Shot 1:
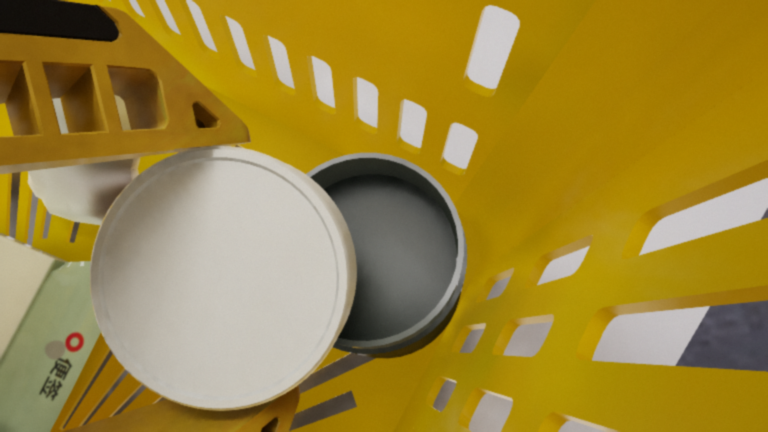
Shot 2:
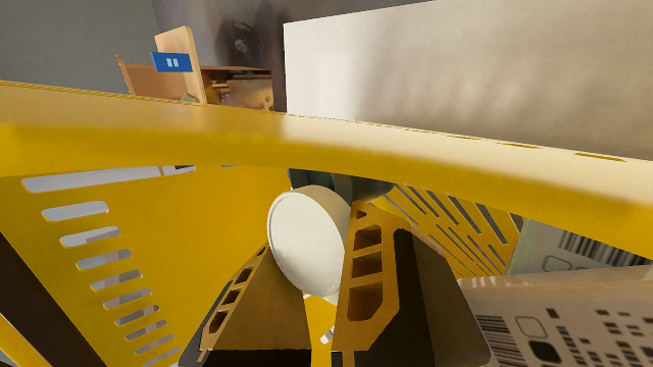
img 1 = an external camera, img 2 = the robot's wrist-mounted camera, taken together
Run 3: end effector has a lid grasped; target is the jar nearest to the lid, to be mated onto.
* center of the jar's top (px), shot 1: (363, 245)
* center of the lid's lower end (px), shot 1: (238, 271)
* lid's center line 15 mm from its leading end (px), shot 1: (217, 278)
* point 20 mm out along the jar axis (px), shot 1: (351, 225)
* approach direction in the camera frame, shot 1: [0.09, 0.26, 0.96]
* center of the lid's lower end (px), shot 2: (320, 233)
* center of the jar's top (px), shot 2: (309, 183)
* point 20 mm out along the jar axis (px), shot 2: (279, 194)
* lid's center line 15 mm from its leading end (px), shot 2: (300, 244)
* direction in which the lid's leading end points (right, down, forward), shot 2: [0.62, -0.18, 0.77]
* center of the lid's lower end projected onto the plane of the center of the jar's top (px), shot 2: (332, 227)
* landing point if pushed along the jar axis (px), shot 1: (251, 278)

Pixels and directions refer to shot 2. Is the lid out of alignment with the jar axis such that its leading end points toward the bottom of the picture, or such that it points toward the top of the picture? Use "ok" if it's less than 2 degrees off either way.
ok

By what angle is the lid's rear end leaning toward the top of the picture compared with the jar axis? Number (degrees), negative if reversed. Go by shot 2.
+1

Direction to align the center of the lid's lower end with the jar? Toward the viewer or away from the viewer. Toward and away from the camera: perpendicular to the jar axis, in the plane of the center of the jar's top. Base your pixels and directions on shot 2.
away

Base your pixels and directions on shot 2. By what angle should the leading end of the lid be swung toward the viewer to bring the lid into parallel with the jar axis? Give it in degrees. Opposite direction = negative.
+15

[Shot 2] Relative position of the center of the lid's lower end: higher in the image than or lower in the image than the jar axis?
lower
